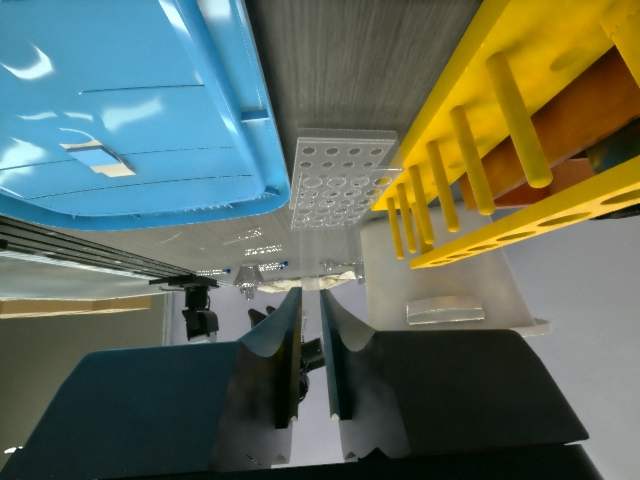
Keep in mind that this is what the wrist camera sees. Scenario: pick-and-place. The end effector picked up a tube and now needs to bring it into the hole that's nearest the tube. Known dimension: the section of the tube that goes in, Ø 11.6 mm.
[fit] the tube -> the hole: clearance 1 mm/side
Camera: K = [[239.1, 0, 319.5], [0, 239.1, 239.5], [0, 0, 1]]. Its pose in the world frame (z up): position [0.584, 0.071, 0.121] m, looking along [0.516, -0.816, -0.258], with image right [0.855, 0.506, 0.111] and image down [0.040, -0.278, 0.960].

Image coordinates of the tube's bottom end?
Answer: (307, 216)

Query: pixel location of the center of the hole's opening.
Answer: (312, 183)

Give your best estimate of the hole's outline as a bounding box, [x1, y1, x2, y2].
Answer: [303, 178, 321, 187]

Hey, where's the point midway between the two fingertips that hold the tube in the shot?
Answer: (310, 286)

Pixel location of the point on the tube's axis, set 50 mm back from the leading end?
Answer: (310, 285)

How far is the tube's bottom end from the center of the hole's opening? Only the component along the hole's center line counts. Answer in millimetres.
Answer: 25.9 mm

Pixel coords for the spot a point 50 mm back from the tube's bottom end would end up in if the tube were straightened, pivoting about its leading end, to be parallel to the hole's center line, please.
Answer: (314, 287)

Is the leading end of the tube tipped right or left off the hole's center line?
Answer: Right

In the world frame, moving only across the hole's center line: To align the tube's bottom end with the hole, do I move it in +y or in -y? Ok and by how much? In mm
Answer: +y, 3.4 mm

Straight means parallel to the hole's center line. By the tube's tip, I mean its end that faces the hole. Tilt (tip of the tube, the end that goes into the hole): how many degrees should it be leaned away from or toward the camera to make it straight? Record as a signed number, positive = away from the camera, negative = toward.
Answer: -10°

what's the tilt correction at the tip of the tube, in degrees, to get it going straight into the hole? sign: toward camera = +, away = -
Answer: +10°

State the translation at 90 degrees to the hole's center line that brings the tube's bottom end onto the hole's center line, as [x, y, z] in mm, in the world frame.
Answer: [5.2, 3.4, 0.0]

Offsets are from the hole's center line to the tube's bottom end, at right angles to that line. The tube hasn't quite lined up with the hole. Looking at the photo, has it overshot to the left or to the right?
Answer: It has overshot to the left.

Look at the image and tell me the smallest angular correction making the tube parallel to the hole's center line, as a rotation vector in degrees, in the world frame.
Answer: [7, 8, 0]

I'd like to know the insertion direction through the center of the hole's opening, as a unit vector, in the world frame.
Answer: [0.00, 0.00, -1.00]
